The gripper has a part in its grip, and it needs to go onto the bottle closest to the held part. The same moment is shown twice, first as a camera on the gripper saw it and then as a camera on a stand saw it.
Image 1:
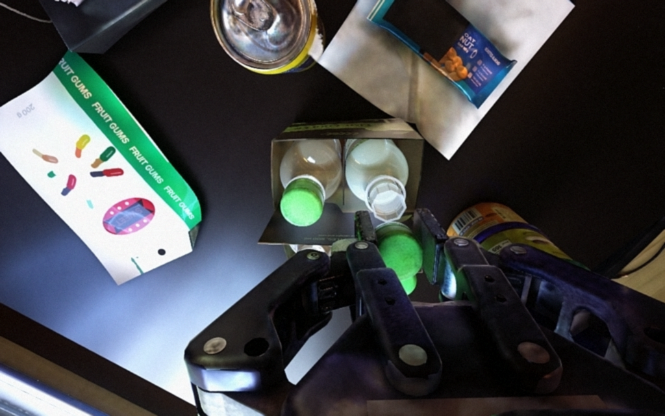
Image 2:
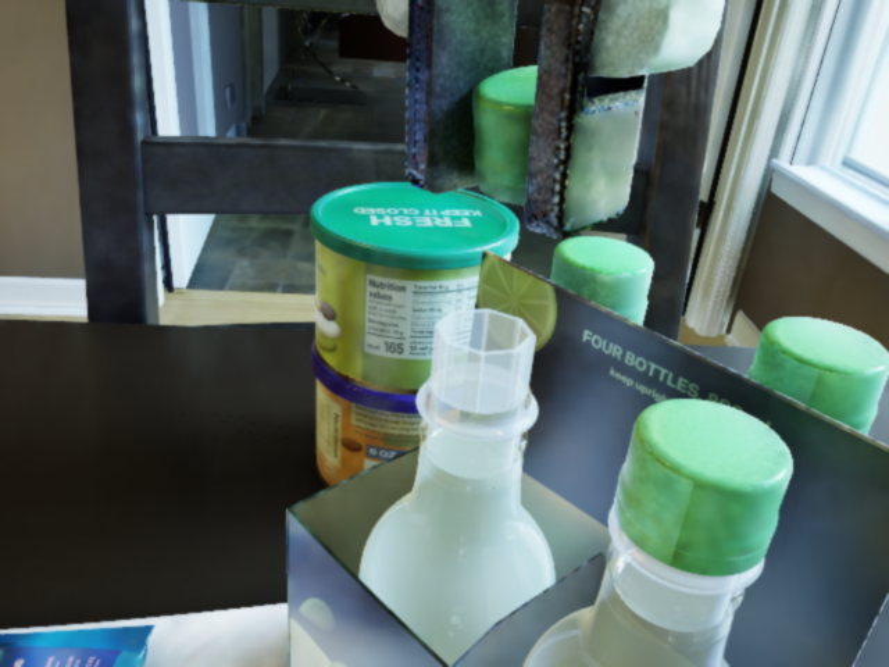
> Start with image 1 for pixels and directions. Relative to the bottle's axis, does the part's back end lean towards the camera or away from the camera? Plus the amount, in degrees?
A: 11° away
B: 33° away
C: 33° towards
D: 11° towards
D
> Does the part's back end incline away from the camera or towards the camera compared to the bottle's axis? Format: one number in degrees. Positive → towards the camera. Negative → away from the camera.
11
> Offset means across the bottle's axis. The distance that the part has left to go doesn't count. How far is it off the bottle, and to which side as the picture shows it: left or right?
5.3 mm to the left
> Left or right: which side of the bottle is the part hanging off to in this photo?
left
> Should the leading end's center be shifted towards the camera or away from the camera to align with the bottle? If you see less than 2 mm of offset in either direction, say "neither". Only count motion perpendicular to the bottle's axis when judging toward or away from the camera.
towards
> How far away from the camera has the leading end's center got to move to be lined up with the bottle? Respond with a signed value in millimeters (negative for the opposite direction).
-7.6
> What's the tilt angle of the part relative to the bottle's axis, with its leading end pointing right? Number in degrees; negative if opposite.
-5
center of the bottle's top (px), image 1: (388,206)
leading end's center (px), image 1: (391,246)
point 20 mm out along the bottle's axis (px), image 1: (393,220)
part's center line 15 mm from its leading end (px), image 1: (396,255)
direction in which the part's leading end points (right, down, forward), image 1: [0.00, -0.18, 0.98]
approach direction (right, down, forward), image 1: [0.02, -0.38, 0.92]
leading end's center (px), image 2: (543,175)
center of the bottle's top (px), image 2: (485,330)
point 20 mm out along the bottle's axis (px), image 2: (495,239)
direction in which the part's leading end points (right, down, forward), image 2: [0.10, 0.81, 0.58]
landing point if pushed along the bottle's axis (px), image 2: (522,323)
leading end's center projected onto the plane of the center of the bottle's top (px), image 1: (383,220)
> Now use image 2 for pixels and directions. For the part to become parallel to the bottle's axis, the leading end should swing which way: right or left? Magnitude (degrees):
left, 9°
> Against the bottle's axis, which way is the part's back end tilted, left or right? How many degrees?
left, 9°
